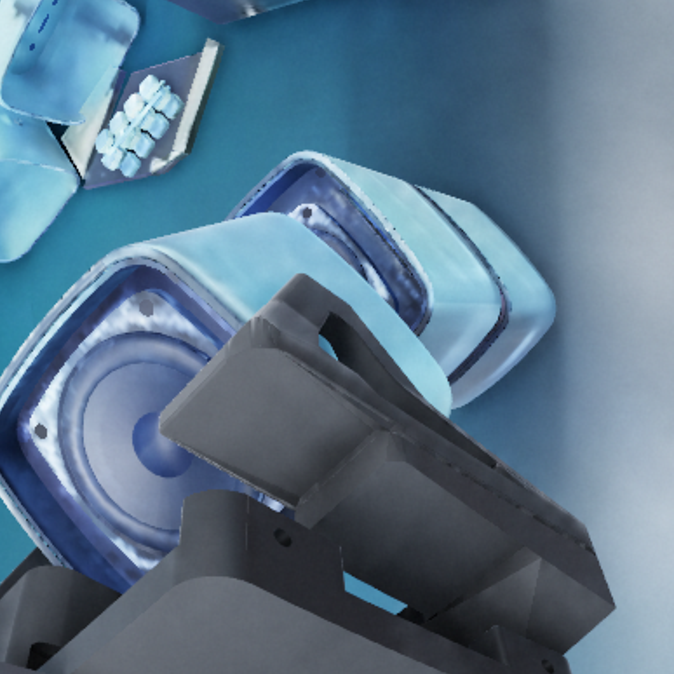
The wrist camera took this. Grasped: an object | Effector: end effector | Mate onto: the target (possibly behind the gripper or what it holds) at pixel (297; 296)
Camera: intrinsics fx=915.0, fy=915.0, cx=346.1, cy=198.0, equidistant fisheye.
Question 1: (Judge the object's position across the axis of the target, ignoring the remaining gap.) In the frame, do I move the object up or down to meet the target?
up

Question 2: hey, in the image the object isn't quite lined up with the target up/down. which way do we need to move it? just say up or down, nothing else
up

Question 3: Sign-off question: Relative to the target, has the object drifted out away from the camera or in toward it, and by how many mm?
In toward the camera, 19.5 mm

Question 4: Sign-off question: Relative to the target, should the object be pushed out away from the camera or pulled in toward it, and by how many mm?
Out away from the camera, 19.5 mm

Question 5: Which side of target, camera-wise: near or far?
Near.

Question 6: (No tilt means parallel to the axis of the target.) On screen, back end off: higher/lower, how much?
Lower, 12.2°

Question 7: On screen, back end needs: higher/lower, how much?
Higher, 12.2°

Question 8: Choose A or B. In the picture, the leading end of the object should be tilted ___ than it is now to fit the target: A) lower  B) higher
A

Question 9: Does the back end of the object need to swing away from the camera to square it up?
Yes
